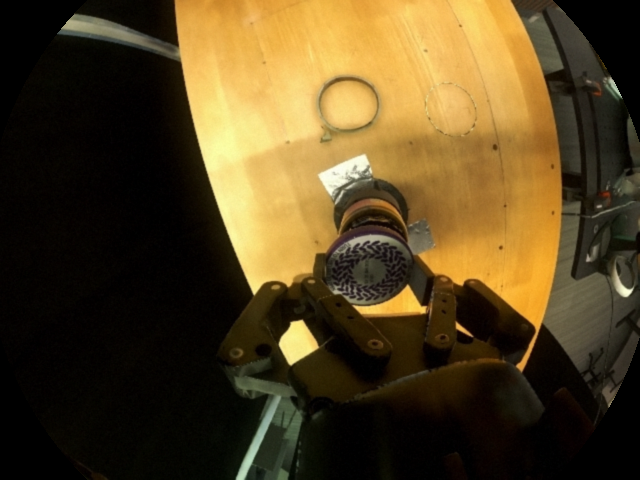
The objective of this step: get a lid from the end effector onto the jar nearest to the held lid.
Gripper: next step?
Tilt the lid's tail end 7 degrees to the left and 10 degrees toward the viewer, pivoting on its leading end. Move the lid 6 mm to the right and 5 mm away from the viewer. Then guide it straight on.
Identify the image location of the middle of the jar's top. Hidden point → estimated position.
(374, 253)
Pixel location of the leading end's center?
(367, 265)
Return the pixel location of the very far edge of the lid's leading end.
(368, 297)
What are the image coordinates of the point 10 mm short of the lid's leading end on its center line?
(369, 273)
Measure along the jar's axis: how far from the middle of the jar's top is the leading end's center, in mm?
31 mm
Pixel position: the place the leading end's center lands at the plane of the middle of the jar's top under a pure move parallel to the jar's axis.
(367, 249)
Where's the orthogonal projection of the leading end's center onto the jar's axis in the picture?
(375, 270)
